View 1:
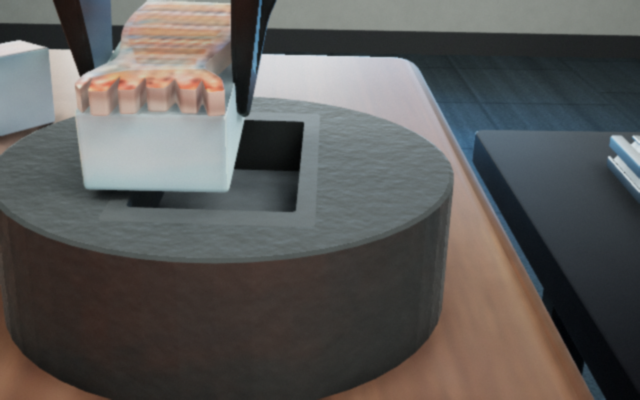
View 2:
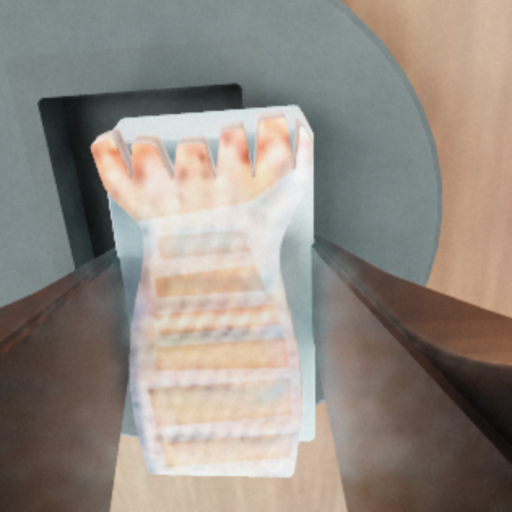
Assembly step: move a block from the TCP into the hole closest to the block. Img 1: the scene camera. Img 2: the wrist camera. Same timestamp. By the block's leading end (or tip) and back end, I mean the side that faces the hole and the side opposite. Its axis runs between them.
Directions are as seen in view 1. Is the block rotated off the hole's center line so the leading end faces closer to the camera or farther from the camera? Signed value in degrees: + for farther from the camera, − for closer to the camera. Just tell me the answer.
6
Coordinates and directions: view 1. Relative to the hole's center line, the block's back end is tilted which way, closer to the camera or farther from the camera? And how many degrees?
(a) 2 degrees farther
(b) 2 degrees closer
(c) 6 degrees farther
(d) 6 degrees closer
d
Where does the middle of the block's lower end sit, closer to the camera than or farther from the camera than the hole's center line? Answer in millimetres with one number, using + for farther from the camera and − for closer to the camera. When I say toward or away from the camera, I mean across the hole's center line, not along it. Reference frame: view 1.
3
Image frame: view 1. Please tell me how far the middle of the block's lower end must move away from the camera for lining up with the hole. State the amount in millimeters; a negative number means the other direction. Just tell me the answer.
-3
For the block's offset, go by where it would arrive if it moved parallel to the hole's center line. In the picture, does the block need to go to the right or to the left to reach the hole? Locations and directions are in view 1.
It needs to go to the right.
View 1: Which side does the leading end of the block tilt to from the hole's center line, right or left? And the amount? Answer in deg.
1 degree right
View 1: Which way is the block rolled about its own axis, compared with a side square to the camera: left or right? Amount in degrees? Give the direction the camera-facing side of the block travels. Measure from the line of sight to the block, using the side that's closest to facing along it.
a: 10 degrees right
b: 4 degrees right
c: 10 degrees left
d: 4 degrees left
c
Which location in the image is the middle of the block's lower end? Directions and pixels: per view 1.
[176, 136]
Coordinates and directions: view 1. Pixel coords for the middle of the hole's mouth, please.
[226, 158]
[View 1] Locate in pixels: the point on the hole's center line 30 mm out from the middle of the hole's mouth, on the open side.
[225, 54]
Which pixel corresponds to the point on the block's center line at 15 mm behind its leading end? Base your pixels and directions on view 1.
[173, 87]
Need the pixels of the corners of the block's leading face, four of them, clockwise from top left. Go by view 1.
[135, 90], [250, 93], [229, 194], [83, 191]
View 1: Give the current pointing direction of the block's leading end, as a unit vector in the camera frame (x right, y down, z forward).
[-0.02, 0.88, 0.48]
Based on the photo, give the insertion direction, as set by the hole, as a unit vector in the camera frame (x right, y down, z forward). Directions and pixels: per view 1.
[-0.03, 0.92, 0.39]
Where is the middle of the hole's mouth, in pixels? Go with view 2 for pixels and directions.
[159, 246]
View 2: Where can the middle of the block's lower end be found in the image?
[220, 261]
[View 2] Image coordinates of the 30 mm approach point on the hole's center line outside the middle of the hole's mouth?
[144, 325]
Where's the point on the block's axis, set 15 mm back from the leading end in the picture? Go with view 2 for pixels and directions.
[219, 293]
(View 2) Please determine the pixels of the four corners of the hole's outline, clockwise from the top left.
[36, 98], [241, 83], [256, 363], [97, 370]
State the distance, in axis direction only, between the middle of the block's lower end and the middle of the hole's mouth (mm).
6
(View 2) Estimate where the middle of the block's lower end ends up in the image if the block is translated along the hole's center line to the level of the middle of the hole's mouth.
[220, 249]
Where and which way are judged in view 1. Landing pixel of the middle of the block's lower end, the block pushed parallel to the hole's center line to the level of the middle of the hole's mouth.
[177, 155]
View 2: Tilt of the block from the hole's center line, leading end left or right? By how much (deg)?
1 degree right
